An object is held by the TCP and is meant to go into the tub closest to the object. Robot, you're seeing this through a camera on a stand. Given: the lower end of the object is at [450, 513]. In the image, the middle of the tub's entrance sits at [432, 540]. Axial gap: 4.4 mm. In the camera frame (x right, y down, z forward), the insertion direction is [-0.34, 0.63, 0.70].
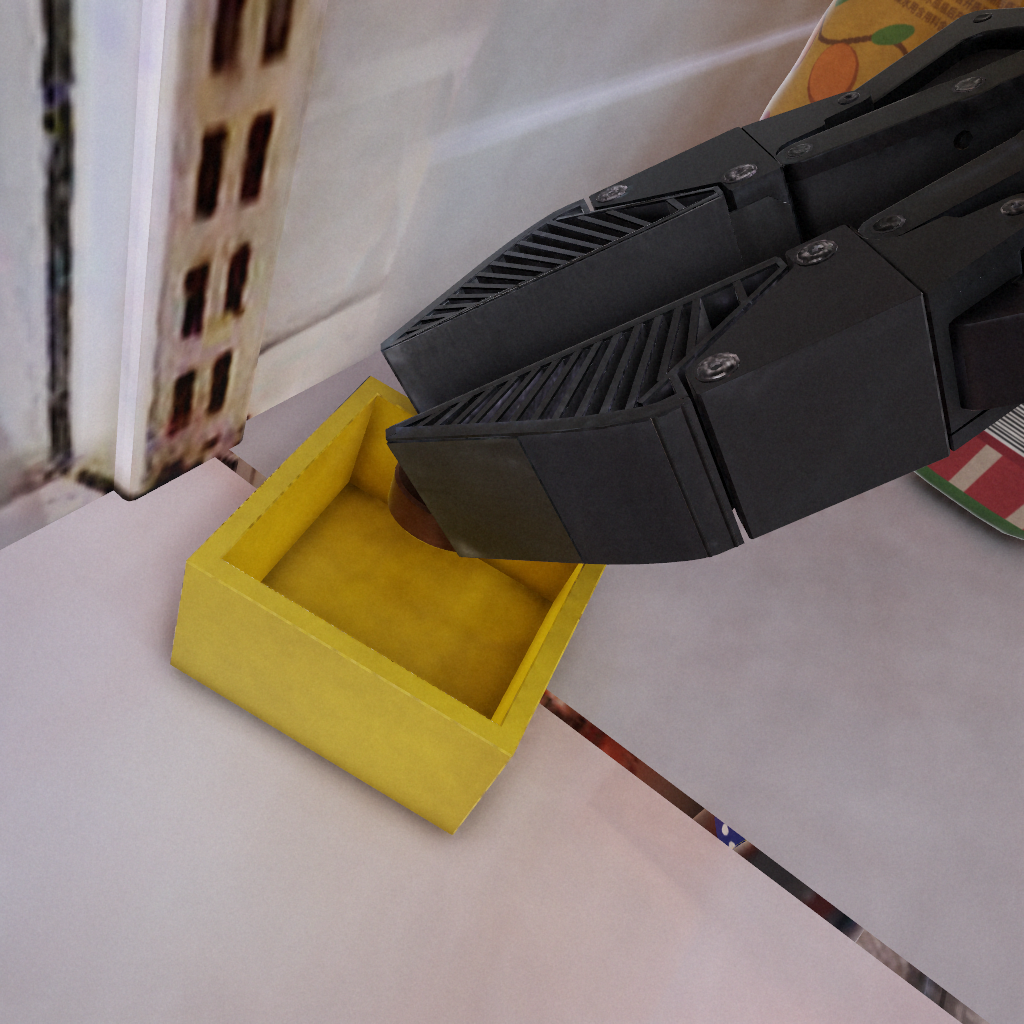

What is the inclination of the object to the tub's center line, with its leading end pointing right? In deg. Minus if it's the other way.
+6

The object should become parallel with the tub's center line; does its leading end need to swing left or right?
left

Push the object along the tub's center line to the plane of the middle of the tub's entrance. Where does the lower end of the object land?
[443, 528]

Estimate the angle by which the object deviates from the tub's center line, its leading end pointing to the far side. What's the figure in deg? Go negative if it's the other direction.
-12

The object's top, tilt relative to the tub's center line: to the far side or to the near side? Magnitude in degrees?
far side, 12°

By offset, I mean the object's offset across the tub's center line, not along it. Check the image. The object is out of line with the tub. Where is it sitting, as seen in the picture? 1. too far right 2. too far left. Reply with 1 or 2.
1

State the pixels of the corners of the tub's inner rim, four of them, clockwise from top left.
[377, 393], [603, 526], [500, 725], [220, 557]

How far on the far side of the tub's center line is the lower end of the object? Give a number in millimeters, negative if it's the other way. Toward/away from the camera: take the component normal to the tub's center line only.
+3.7

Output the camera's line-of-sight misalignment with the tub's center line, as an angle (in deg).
42°

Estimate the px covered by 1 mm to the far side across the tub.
4.2

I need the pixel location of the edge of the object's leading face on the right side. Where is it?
[510, 535]
